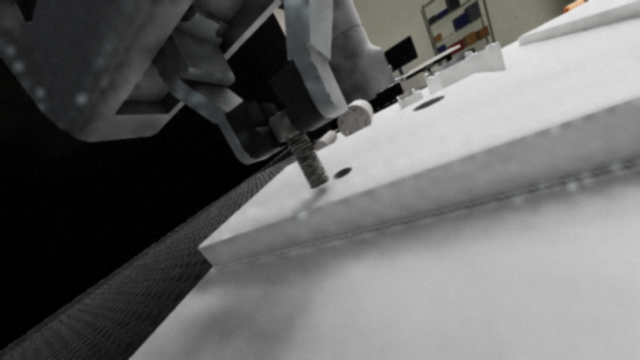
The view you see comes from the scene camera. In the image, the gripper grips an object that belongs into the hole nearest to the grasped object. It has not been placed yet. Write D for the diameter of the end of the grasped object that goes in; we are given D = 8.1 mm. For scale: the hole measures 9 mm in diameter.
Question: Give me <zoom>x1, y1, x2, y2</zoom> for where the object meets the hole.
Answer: <zoom>240, 110, 380, 250</zoom>
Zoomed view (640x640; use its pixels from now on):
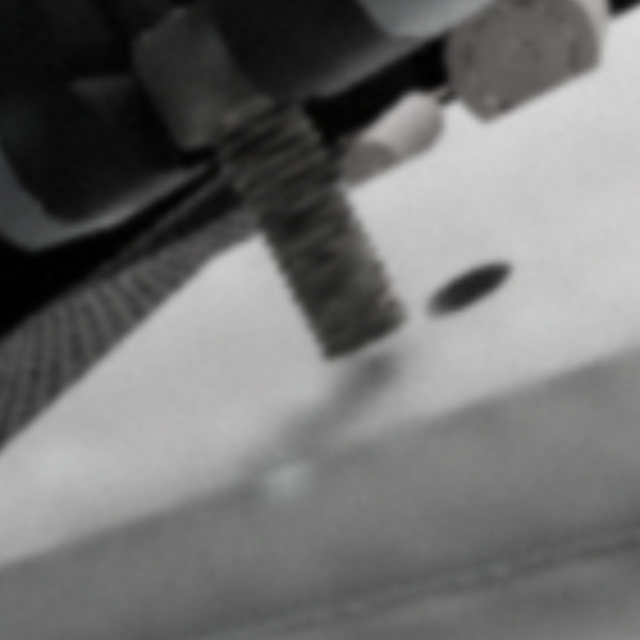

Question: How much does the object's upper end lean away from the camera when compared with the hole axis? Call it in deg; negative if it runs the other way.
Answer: 8.7

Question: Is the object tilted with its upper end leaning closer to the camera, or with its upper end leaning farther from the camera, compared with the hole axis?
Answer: farther

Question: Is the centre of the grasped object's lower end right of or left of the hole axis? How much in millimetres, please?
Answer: 9.3 mm left

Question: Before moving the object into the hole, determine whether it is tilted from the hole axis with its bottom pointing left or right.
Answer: left

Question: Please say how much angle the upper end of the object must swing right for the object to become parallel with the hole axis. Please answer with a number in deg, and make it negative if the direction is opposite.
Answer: -2.5

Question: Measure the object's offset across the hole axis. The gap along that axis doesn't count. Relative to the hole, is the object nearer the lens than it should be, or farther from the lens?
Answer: Nearer

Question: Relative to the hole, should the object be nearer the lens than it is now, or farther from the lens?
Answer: Farther

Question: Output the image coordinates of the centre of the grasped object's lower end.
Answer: [367, 338]

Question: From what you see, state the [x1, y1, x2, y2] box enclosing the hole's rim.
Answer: [420, 262, 510, 317]

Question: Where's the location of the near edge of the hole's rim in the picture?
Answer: [474, 301]

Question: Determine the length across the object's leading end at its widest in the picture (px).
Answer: 99

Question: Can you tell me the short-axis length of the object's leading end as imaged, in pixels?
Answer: 14

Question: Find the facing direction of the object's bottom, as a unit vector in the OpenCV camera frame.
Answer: [0.46, 0.88, 0.12]

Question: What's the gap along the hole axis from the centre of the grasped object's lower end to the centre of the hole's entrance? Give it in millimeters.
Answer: 2.4 mm

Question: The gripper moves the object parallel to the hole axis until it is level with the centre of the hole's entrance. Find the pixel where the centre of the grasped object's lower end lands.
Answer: [381, 362]
